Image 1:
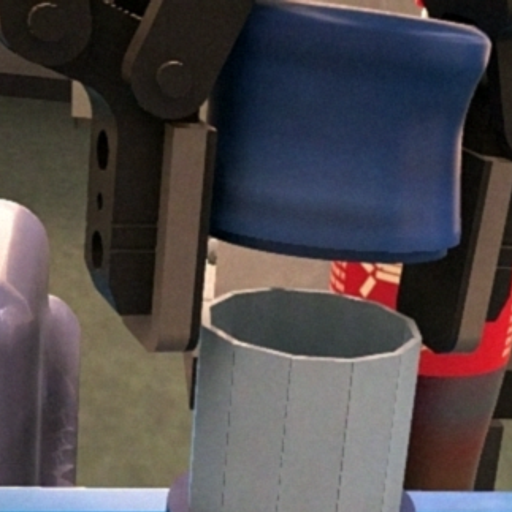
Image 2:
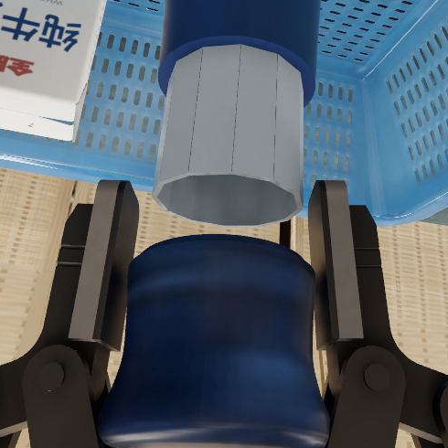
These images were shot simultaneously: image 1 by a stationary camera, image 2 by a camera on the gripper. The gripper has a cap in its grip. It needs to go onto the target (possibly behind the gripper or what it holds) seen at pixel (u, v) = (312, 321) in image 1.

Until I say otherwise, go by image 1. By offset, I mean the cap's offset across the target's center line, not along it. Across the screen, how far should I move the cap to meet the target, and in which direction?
1.0 mm to the left
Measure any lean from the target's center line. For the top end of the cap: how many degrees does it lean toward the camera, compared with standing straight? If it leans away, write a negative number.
-6°
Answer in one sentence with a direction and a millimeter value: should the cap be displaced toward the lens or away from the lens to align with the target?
It should be displaced 2.5 mm away from the lens.
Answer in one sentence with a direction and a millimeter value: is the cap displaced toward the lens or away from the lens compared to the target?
It is displaced 2.5 mm toward the lens.
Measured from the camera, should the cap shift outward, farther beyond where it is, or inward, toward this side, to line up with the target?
Outward
